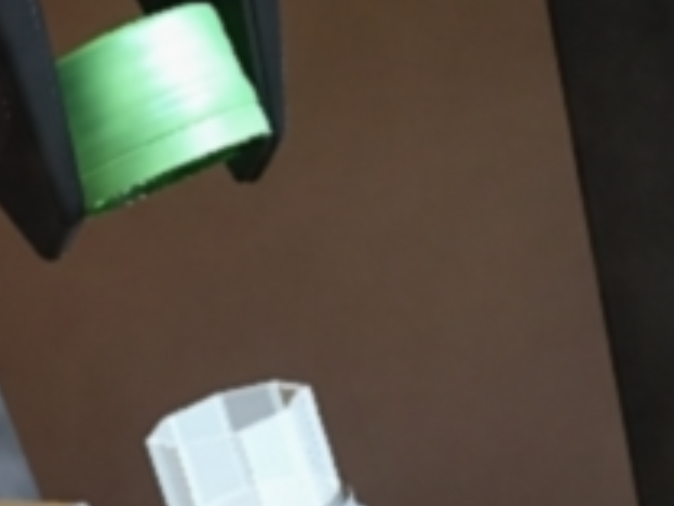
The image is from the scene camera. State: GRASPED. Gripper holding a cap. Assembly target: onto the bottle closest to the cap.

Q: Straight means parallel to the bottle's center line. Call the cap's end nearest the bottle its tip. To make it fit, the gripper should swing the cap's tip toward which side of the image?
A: Left
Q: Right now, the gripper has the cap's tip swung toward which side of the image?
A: Right
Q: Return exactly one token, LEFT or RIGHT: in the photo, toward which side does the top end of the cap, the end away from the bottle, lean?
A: LEFT
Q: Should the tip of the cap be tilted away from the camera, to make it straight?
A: Yes
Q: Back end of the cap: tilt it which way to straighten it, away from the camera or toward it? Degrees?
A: Toward the camera, 12°
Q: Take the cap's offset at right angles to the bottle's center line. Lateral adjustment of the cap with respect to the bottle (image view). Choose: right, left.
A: Left
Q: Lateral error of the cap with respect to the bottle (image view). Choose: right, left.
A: Right
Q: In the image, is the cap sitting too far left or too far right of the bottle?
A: Right
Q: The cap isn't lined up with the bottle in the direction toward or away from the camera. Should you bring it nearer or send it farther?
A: Farther
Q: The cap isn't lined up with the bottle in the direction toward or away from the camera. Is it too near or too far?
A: Too near
